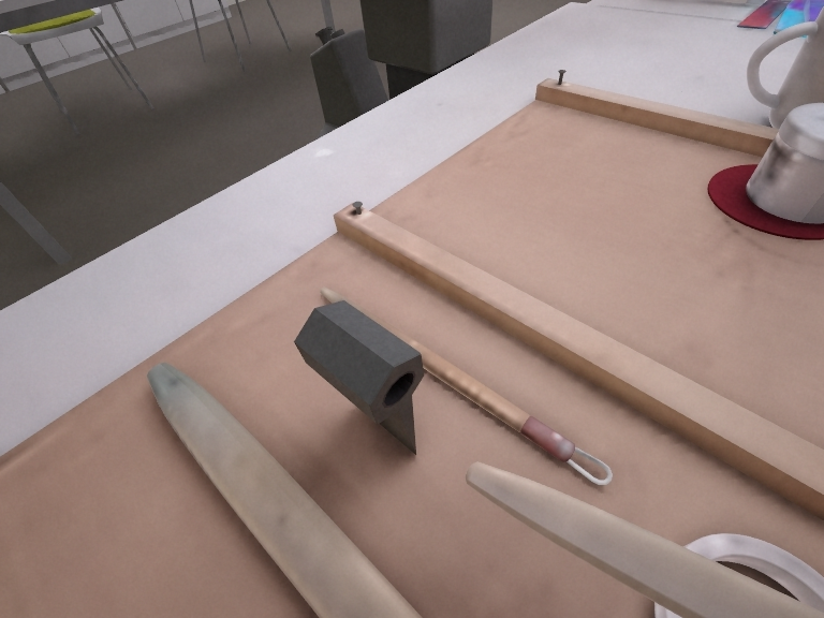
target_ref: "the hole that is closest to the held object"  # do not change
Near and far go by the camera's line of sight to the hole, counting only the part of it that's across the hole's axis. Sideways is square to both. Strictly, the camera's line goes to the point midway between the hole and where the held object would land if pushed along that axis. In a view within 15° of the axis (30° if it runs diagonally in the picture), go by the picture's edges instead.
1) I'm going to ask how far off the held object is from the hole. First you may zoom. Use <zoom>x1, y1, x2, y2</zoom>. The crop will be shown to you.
<zoom>220, 198, 640, 618</zoom>
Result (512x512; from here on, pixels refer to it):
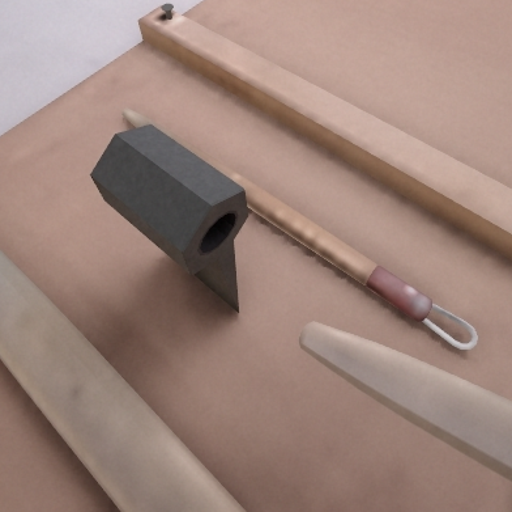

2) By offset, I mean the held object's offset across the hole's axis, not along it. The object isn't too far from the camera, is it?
No, it isn't.

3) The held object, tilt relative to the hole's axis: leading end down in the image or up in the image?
down

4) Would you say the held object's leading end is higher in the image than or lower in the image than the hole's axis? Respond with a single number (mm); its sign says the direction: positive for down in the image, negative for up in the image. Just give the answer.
6.7

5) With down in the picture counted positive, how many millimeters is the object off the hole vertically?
6.7 mm

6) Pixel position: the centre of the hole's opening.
(218, 232)

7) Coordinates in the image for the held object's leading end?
(303, 332)

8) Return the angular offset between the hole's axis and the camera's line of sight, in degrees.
66

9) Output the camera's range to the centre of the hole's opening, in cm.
14.6 cm

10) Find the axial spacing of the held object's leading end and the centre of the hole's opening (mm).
35.4

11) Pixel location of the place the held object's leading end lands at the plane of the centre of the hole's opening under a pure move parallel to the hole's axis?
(200, 249)

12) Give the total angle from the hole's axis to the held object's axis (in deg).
13

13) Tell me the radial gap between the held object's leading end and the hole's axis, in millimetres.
7.2
